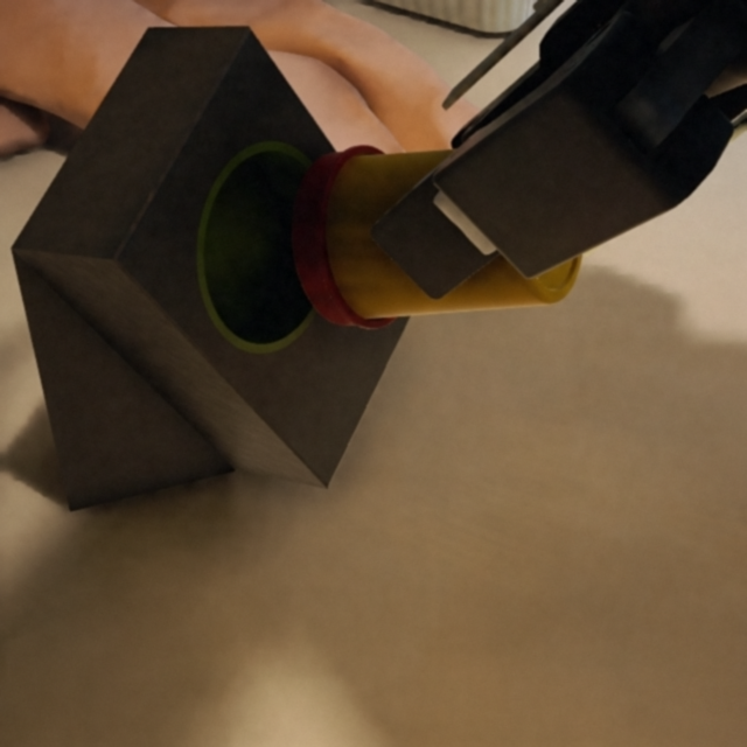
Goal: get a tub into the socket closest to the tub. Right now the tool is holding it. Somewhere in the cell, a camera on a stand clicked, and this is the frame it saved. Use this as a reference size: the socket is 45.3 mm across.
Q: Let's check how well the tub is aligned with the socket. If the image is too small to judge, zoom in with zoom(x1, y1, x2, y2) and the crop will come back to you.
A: zoom(90, 0, 520, 430)
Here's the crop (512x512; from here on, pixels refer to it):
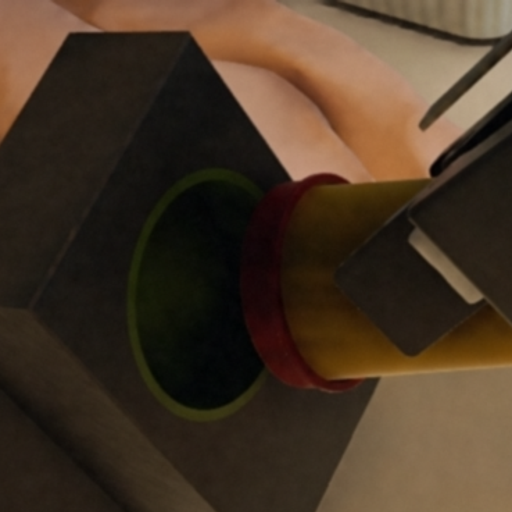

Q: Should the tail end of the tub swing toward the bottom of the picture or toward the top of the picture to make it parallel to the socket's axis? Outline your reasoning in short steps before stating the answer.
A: Leading end at [296, 285]
10 mm back along its center line: [338, 282]
If it were straight, that would be at [336, 289]
The difference has a component of 6.9 px toward the top of the picture
At about 5.0 px/mm, that's 6.9 / 5.0 = 1.4 mm
Its tail end leans asin(1.4 / 10) = 8° that way, so its leading end points toward the bottom of the picture
Answer: down

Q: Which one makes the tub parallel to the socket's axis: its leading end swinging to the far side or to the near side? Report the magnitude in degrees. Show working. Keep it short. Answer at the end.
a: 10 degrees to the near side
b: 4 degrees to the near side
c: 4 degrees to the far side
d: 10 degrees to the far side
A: Leading end at [296, 285]
10 mm back along its center line: [338, 282]
If it were straight, that would be at [336, 289]
The difference has a component of 2.0 px to the far side
At about 2.94 px/mm, that's 2.0 / 2.94 = 0.7 mm
Its tail end leans asin(0.7 / 10) = 4° that way, so its leading end points to the near side
Answer: c

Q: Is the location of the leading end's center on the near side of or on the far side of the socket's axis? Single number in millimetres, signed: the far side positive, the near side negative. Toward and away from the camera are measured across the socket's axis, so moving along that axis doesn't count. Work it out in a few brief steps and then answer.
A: Leading end at [296, 285], socket at [213, 295]
Gap along the axis ≈ 4.9 mm
Pushed straight in, it lands at [277, 283]
Its miss has a component of 62.6 px to the far side
Scale that way ≈ 3.13 px/mm
Offset = 62.6 / 3.13 = 20.0 mm
Answer: 20.0
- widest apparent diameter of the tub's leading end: 206 px
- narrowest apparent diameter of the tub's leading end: 112 px
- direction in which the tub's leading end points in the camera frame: [-0.85, 0.01, 0.53]
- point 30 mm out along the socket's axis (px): [335, 308]
